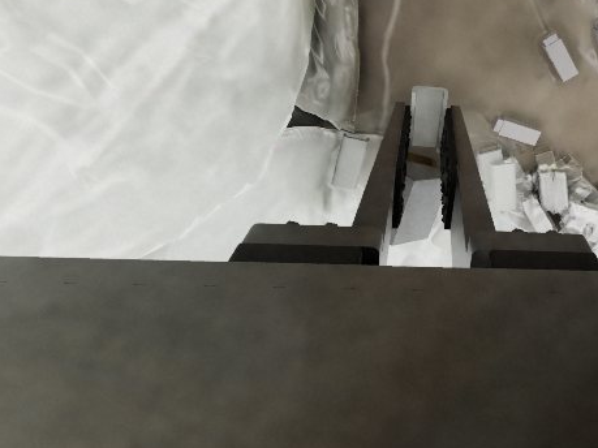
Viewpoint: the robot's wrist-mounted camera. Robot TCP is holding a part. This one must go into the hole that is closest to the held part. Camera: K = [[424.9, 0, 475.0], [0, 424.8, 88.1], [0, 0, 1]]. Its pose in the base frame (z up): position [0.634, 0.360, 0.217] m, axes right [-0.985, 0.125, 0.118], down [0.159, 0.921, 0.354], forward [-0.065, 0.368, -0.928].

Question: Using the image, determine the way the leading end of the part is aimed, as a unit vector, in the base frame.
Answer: [0.24, 0.94, -0.26]
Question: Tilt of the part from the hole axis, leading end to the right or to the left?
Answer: right
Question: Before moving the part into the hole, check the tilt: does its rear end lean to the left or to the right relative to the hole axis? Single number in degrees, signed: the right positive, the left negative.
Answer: -10
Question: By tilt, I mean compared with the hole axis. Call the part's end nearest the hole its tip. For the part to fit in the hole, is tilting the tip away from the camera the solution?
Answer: No
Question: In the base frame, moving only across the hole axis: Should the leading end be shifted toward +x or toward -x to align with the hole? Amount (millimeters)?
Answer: 2 mm +x
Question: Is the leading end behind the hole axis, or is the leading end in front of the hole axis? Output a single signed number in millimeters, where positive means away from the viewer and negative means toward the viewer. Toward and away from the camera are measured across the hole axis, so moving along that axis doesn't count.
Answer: 3
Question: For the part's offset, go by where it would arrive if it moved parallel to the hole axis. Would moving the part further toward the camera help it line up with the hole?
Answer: Yes
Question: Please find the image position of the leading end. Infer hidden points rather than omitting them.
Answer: (424, 147)
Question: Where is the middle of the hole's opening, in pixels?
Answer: (415, 158)
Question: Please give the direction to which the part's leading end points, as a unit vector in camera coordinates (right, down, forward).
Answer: [-0.15, 0.81, 0.57]
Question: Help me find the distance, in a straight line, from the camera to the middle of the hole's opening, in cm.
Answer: 19.1 cm
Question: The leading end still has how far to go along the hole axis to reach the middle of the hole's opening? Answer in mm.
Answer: 5 mm
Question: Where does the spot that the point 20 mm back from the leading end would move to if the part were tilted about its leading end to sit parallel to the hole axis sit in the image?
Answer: (437, 107)
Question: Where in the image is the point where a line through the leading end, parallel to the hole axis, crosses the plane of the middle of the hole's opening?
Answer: (421, 156)
